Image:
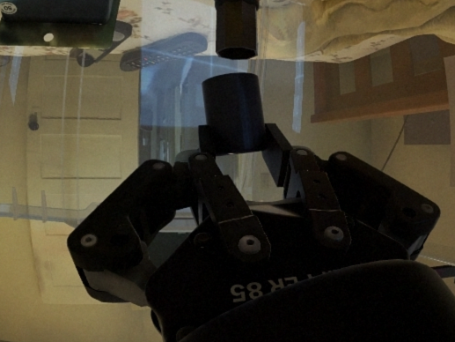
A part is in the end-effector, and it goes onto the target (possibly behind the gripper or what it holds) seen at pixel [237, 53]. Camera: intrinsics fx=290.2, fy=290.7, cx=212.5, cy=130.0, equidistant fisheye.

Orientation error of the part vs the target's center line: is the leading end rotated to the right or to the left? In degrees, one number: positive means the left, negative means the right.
8
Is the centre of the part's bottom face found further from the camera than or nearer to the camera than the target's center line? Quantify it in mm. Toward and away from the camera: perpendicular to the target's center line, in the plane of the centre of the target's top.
13.9 mm nearer
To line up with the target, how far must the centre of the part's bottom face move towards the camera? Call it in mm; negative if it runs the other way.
-13.9
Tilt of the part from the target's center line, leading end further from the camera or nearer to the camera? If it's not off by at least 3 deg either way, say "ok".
ok
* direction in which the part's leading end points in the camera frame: [-0.12, -0.99, 0.08]
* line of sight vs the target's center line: 71 deg
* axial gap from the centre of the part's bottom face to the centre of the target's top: 22.1 mm
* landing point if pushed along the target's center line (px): [230, 46]
